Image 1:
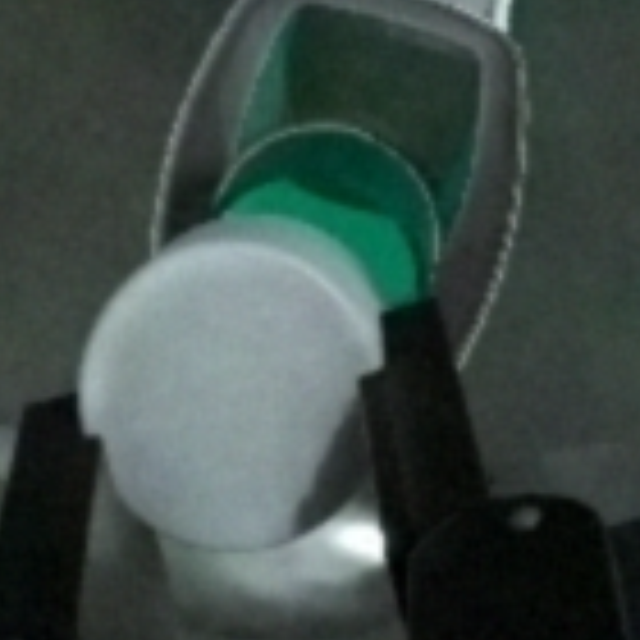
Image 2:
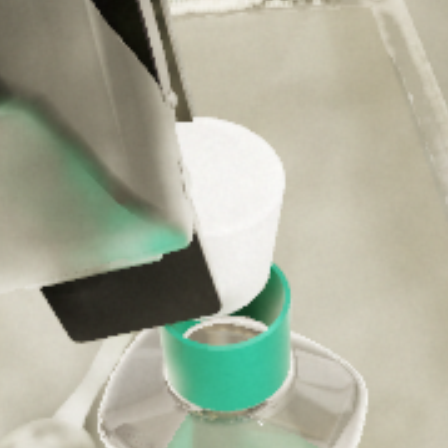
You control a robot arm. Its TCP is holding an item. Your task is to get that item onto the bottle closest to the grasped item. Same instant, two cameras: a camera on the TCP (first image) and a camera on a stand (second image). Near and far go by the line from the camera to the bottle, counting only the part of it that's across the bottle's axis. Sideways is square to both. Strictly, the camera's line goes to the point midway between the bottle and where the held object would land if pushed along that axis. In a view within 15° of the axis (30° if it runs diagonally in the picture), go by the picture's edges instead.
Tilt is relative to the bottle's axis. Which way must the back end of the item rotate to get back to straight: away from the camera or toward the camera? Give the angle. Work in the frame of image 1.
Away from the camera, 7.4°

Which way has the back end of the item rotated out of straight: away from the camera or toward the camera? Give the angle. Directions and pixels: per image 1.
Toward the camera, 7.4°

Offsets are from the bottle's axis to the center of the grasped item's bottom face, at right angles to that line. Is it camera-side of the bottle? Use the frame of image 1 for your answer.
No.

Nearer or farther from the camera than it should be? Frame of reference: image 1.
farther
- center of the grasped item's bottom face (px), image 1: [256, 356]
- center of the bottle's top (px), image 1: [306, 285]
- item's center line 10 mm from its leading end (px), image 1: [242, 378]
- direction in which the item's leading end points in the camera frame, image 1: [0.08, 0.04, 1.00]
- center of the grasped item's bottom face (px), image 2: [192, 258]
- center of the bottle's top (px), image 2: [222, 296]
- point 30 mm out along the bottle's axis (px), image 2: [211, 141]
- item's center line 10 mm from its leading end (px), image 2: [196, 211]
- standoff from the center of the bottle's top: 4 mm
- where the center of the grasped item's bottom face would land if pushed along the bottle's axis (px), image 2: [194, 274]
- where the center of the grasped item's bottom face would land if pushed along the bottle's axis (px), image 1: [261, 342]
